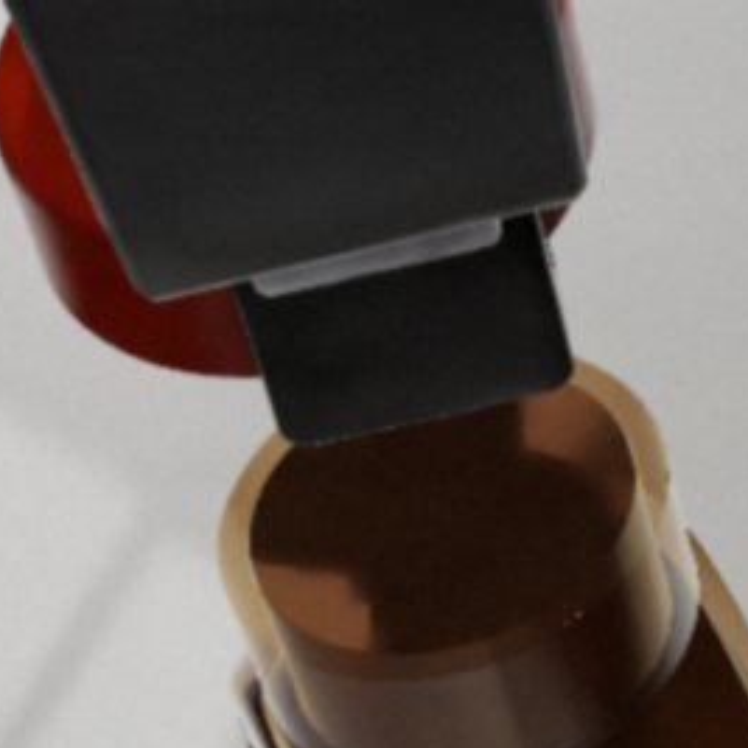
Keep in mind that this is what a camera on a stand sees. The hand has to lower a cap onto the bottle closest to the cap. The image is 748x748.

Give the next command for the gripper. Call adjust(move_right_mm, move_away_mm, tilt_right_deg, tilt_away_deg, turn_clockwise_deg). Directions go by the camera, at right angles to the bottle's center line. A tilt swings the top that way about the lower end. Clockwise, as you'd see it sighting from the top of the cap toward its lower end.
adjust(1.4, -3.3, 0, 5, 0)
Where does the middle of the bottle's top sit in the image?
(438, 503)
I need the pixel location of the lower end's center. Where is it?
(310, 164)
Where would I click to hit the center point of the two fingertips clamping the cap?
(389, 164)
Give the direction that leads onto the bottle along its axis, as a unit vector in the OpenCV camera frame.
[0.33, 0.67, 0.67]
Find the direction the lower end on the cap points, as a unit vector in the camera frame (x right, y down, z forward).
[0.31, 0.61, 0.73]
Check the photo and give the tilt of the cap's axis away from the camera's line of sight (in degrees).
47°
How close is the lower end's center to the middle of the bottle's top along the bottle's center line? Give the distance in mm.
36 mm
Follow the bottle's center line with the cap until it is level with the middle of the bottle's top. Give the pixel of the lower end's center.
(413, 482)
